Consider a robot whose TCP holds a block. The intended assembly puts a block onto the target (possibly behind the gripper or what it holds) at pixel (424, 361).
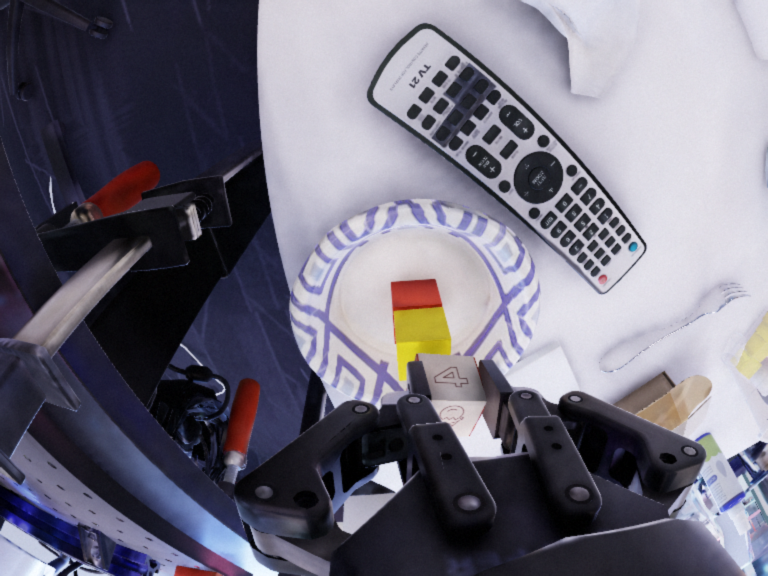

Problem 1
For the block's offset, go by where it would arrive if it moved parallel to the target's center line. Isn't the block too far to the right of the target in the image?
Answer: Yes

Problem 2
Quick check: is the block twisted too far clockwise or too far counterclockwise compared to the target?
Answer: clockwise

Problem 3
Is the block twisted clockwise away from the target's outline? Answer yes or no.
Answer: Yes

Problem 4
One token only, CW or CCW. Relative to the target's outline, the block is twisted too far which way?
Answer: CW

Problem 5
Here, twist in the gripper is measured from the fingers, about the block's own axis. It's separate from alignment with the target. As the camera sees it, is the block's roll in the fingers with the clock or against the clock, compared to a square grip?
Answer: with the clock

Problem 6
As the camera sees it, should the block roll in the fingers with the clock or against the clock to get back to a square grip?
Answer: against the clock

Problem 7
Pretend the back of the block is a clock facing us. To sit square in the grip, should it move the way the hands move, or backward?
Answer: It should move backward, 8°.

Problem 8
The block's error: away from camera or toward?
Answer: Toward the camera.

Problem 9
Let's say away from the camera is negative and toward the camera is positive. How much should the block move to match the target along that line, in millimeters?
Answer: -3.9 mm
